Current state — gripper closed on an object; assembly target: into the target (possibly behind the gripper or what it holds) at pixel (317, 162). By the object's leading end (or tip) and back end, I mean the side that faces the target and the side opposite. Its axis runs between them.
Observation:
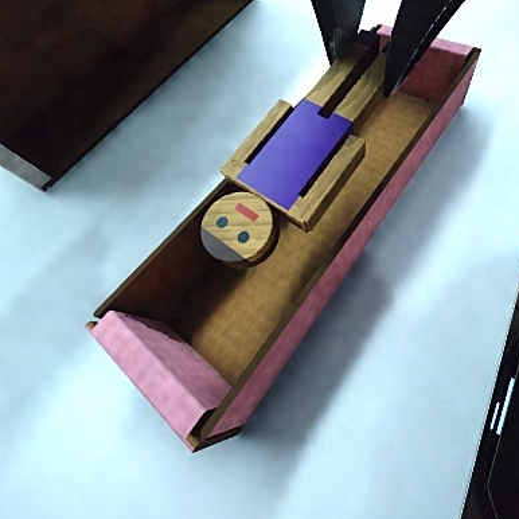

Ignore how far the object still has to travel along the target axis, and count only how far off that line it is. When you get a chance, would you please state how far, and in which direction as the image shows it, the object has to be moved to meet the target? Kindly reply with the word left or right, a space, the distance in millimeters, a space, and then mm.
right 0.8 mm
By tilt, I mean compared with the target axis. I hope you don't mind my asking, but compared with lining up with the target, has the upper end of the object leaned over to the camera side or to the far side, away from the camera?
Camera side
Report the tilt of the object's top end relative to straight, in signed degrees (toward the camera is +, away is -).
+9°
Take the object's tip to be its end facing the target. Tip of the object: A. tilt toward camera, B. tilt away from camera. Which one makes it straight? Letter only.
A
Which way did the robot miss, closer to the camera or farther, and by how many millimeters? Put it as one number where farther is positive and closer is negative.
-2.3 mm
